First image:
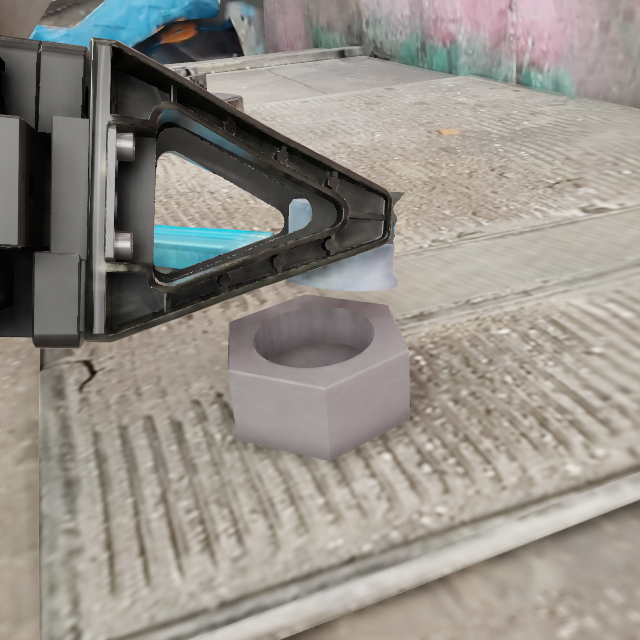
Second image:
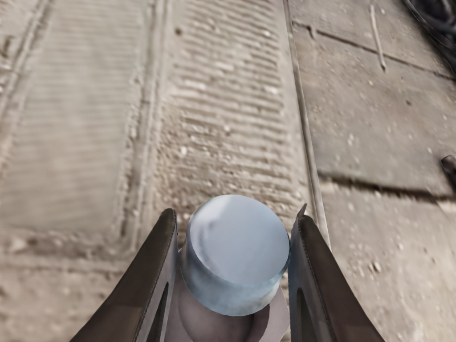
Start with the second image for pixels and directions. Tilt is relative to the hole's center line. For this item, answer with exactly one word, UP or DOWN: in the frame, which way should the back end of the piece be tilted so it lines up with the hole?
DOWN
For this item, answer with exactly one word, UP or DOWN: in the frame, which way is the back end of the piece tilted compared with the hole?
UP
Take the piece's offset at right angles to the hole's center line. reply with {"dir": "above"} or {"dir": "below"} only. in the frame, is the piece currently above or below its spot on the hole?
{"dir": "above"}
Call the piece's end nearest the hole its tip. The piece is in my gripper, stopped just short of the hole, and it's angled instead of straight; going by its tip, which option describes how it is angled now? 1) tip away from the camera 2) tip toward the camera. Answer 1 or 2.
1
